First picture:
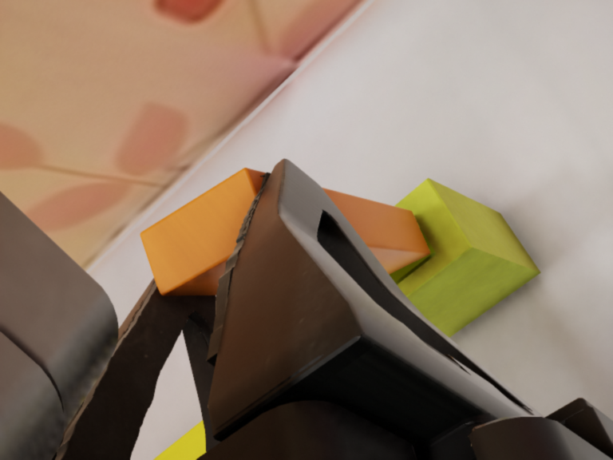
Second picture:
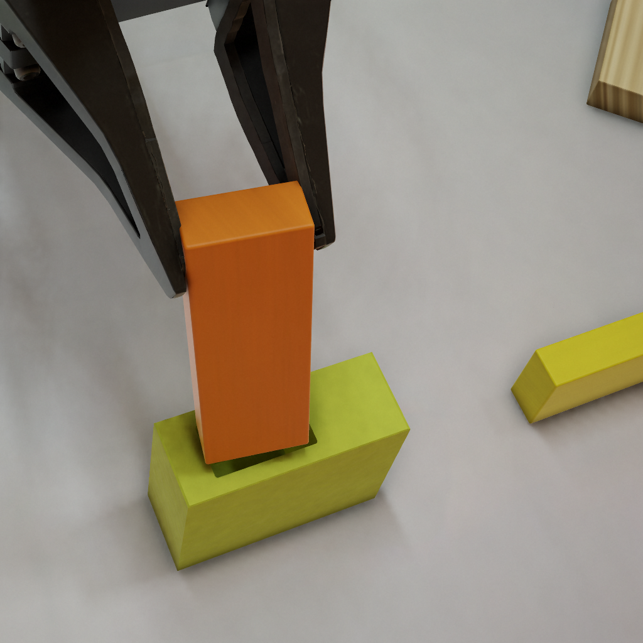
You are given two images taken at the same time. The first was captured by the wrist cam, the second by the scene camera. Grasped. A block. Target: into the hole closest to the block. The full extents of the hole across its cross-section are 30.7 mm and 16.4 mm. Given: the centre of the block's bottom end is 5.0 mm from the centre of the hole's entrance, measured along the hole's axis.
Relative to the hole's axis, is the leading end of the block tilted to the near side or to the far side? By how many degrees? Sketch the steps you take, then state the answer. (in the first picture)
Leading end at (380, 252)
50 mm back along its center line: (298, 243)
If it were straight, that would be at (273, 221)
The difference has a component of 27.9 px to the near side
At about 3.13 px/mm, that's 27.9 / 3.13 = 8.9 mm
Its tail end leans asin(8.9 / 50) = 10° that way, so its leading end points to the far side
So: 10° to the far side
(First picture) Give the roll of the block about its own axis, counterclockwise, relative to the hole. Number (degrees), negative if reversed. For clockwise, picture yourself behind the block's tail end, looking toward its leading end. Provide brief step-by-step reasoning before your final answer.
Across its leading end, its midline runs from (371, 231) to (389, 274)
Matched to the hole, that would run from (368, 233) to (393, 272)
So it's rolled about 10° clockwise
So: -10
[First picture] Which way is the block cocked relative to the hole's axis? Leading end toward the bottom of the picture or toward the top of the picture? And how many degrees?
4° up
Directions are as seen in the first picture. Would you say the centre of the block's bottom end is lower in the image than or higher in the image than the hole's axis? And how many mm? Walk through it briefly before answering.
Leading end at (380, 252), hole at (385, 262)
Gap along the axis ≈ 5.0 mm
Pushed straight in, it lands at (389, 255)
Its miss has a component of 8.0 px toward the top of the picture
Scale that way ≈ 3.29 px/mm
Offset = 8.0 / 3.29 = 2.4 mm
So: 2.4 mm higher
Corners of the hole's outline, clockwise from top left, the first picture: (338, 269), (410, 210), (436, 254), (360, 312)
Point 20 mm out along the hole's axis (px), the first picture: (348, 252)
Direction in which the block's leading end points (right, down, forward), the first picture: [0.48, 0.07, 0.88]
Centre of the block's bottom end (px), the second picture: (252, 433)
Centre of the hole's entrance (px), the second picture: (256, 434)
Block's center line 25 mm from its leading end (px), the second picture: (250, 381)
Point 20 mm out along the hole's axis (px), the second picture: (264, 403)
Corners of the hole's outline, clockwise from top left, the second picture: (194, 426), (295, 392), (318, 442), (215, 478)
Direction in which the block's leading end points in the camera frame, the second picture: [-0.02, 0.61, 0.79]
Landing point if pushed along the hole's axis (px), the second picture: (250, 440)
